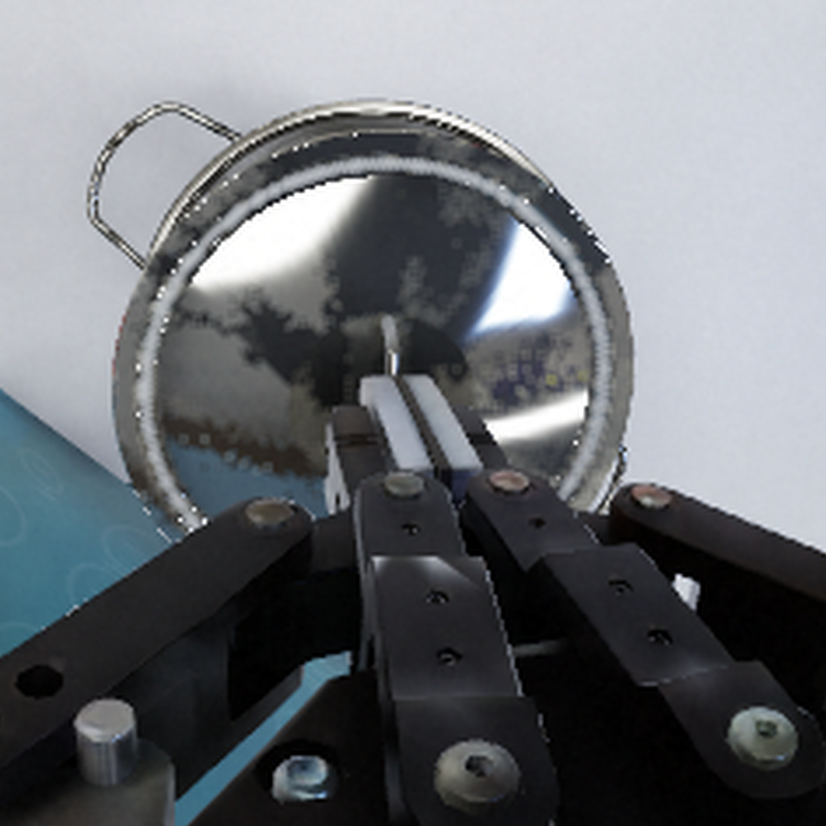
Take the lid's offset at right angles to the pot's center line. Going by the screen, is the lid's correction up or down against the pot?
The correction is up on the screen.
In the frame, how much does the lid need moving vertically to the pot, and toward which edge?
6.6 mm, toward the top edge
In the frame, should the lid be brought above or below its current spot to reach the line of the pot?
Above
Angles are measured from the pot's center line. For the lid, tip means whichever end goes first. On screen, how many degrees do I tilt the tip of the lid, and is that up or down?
5°, down
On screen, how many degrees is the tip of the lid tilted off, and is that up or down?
5°, up
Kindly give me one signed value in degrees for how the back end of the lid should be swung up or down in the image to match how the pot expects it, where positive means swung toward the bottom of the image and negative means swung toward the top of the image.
-5°
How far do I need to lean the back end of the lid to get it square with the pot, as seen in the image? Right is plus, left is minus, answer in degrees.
-6°
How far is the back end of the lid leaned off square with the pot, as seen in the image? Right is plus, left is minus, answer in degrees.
6°
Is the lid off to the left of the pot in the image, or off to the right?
It's off to the right.
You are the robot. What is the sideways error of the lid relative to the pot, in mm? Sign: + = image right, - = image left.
+1.7 mm
